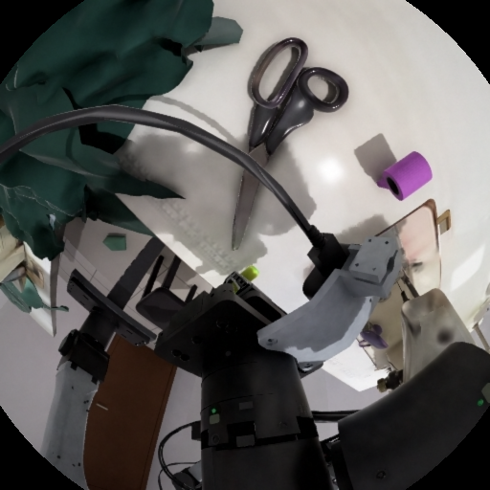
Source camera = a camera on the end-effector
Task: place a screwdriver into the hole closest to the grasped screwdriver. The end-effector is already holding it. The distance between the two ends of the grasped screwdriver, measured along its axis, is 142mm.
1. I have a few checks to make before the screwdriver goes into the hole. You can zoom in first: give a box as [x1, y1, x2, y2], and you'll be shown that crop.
[150, 130, 420, 400]
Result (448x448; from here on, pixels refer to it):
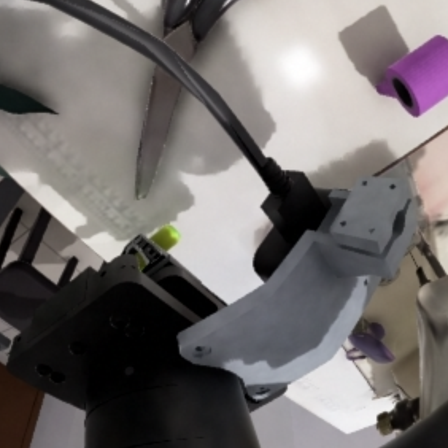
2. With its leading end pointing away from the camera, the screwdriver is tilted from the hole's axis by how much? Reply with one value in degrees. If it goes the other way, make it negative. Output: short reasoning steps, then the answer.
If it were straight, the screwdriver would be seen about 115° from end-on
It's seen about 105° from end-on
Its rear end leans 115 - 105 = 10° toward the camera, so its leading end points away from the camera
=> +10
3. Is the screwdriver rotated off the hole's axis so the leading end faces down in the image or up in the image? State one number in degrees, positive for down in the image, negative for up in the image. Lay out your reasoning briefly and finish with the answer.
Leading end at (176, 229)
20 mm back along its center line: (151, 250)
If it were straight, that would be at (150, 245)
The difference has a component of 5.3 px down in the image
At about 1.69 px/mm, that's 5.3 / 1.69 = 3.1 mm
Its rear end leans asin(3.1 / 20) = 9° that way, so its leading end points up in the image
=> -9
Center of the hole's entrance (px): (402, 92)
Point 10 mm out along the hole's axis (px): (387, 103)
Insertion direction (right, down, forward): [0.76, -0.50, -0.42]
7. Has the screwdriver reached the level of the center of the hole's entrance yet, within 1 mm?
No
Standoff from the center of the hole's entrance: 141.4 mm
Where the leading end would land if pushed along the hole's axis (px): (397, 90)
